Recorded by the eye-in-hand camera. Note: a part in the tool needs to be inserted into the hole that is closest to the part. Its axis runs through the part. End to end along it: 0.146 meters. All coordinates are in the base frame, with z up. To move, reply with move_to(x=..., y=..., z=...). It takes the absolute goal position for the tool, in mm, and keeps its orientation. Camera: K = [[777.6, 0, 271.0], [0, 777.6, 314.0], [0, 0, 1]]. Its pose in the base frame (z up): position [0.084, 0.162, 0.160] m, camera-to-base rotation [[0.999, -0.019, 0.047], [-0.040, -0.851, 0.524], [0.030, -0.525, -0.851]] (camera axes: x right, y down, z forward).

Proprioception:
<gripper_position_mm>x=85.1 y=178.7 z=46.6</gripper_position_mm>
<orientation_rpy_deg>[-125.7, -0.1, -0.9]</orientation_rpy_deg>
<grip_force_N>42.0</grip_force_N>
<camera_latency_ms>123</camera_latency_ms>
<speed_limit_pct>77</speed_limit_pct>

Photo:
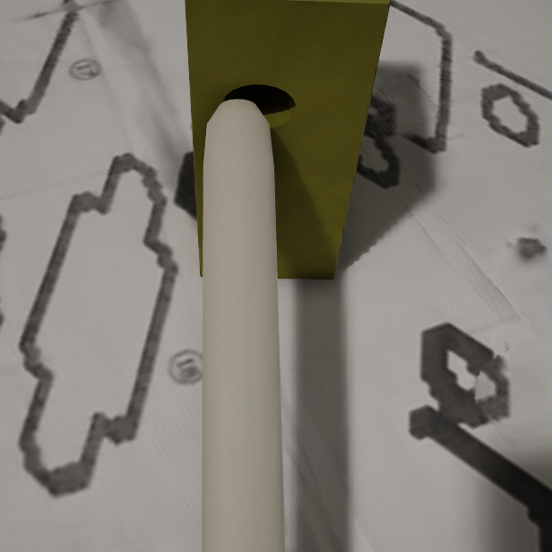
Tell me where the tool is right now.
x=85.1 y=178.7 z=46.6
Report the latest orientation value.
[-125.7, -0.1, -0.9]
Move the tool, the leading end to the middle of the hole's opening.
move_to(x=88.9, y=180.5, z=44.9)
